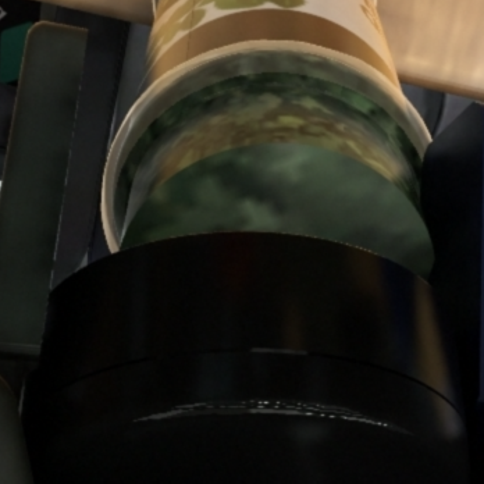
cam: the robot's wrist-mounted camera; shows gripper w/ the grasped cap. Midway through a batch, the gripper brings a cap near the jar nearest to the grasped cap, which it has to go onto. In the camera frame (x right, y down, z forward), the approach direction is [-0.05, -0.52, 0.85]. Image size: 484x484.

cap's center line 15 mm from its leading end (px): [245, 465]
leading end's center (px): [245, 346]
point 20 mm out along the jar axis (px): [281, 386]
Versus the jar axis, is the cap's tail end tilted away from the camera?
yes
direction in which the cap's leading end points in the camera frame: [-0.03, -0.83, 0.56]
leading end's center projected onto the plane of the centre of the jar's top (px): [245, 291]
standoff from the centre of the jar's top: 12 mm
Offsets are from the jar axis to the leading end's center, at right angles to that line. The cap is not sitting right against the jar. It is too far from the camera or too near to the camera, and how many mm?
Too far from the camera, by 1 mm.
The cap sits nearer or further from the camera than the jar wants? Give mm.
Further, 1 mm.
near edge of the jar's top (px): [275, 141]
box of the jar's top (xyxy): [114, 142, 436, 410]
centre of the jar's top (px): [277, 286]
